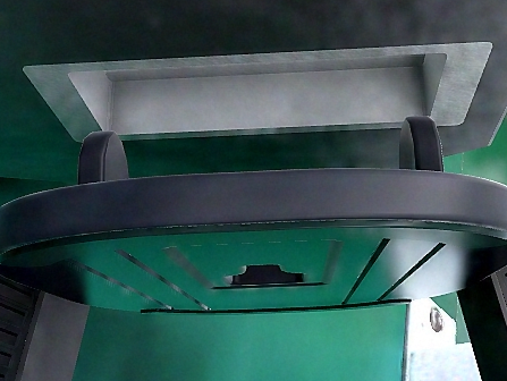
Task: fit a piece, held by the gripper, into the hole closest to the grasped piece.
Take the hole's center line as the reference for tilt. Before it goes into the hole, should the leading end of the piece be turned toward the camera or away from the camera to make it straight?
away
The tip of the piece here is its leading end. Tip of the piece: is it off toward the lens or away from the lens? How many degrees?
Toward the lens, 8°
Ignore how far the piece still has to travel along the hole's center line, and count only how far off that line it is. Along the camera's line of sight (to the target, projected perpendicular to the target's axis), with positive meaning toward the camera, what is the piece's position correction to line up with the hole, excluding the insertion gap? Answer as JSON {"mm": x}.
{"mm": -2.7}
